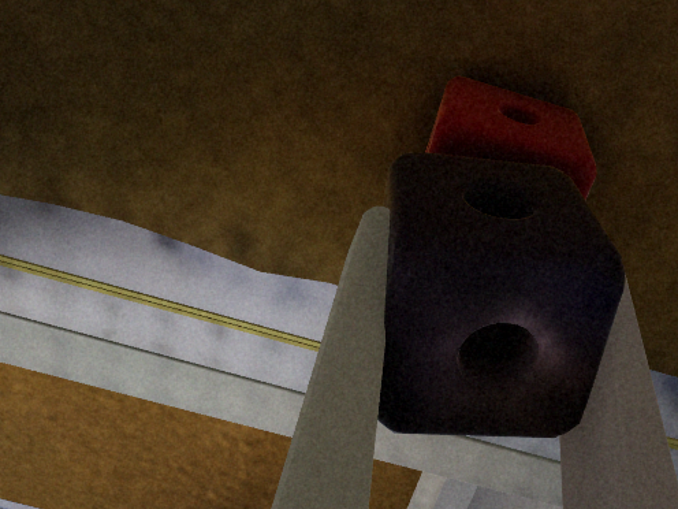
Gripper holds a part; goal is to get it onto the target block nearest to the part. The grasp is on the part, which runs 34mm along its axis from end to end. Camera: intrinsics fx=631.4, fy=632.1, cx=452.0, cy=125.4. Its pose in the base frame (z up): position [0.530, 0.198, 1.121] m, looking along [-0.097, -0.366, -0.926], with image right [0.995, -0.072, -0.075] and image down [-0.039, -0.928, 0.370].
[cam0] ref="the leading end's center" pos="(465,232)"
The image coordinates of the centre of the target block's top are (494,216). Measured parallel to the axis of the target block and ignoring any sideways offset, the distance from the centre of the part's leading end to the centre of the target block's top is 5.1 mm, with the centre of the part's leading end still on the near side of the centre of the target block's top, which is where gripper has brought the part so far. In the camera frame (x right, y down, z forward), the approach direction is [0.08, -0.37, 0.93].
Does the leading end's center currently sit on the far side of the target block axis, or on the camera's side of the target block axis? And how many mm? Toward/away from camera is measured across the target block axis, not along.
far side, 1 mm

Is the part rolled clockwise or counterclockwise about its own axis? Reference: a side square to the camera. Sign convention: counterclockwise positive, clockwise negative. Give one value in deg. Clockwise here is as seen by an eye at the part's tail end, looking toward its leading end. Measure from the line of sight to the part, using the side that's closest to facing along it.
-23.2

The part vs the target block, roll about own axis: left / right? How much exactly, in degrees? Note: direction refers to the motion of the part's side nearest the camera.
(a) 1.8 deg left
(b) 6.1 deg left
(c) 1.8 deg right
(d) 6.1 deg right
b

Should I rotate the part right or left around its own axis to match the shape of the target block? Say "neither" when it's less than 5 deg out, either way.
right

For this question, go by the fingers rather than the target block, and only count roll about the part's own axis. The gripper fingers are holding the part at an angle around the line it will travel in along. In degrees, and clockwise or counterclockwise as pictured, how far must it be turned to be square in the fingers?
5.3 degrees, clockwise

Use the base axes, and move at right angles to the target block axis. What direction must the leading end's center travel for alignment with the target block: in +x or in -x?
+x

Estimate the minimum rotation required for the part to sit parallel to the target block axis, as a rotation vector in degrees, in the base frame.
[-1, -11, 0]

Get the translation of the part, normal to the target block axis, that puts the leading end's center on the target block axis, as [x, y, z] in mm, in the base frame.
[5.5, 0.5, 0.0]
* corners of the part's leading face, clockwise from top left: (392,145), (566,164), (528,307), (368,296)
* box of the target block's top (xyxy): [398, 123, 597, 299]
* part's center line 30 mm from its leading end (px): (493,337)
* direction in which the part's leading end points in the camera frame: [-0.12, -0.38, 0.92]
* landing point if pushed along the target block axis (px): (466,219)
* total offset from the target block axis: 6 mm
